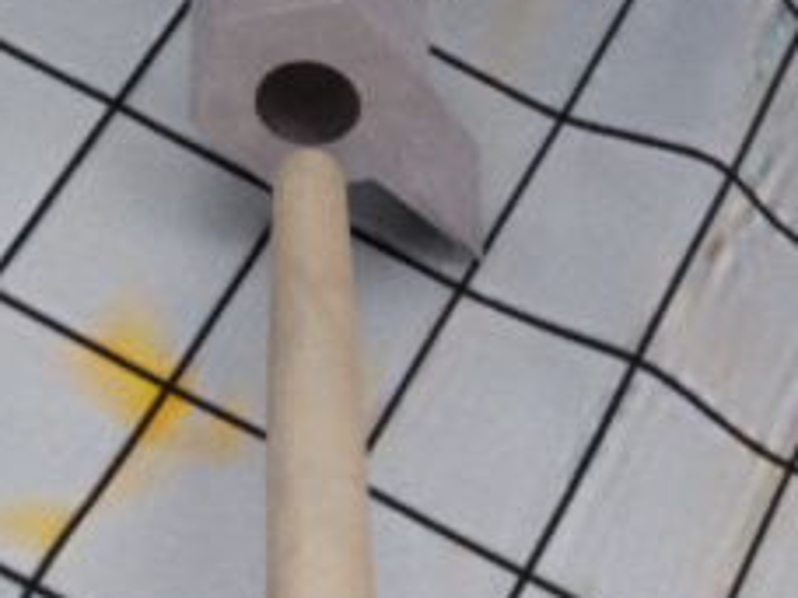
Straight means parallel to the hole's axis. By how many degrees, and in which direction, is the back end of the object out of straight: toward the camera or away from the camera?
14°, toward the camera
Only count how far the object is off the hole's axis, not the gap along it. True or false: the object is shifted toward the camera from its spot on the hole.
False
